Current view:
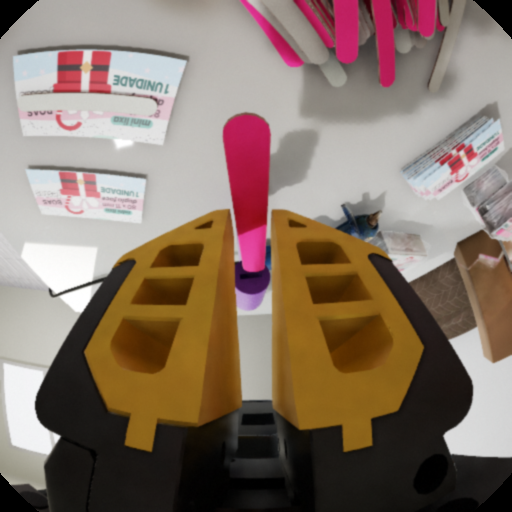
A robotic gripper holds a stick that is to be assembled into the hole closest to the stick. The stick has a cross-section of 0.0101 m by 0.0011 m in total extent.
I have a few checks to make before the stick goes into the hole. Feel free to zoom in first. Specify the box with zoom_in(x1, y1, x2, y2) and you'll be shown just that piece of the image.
zoom_in(200, 230, 300, 330)
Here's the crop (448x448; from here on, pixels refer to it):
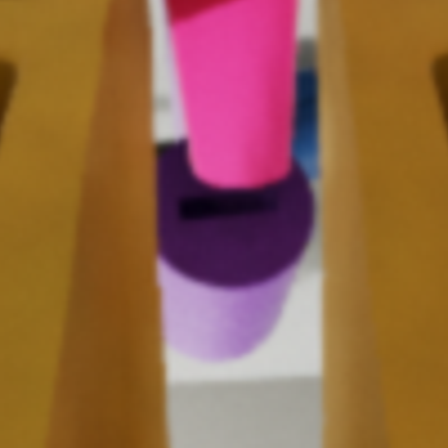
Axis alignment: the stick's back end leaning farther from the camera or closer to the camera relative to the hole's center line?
closer
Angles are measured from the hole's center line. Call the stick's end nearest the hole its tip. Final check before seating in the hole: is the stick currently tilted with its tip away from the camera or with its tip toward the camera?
It is tilted with its tip 2° away from the camera.
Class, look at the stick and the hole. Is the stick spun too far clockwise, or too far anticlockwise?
clockwise
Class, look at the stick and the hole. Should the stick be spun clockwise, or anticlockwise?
anticlockwise
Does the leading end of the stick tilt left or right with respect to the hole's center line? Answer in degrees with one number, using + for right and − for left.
5
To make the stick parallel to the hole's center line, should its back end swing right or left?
right
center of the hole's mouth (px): [228, 204]
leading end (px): [242, 182]
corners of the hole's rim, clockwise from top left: [177, 199], [275, 189], [279, 210], [180, 220]
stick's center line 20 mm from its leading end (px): [237, 101]
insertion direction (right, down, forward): [-0.08, 0.45, 0.89]
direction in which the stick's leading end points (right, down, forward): [0.01, 0.43, 0.90]
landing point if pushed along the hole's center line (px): [235, 218]
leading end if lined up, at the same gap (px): [234, 168]
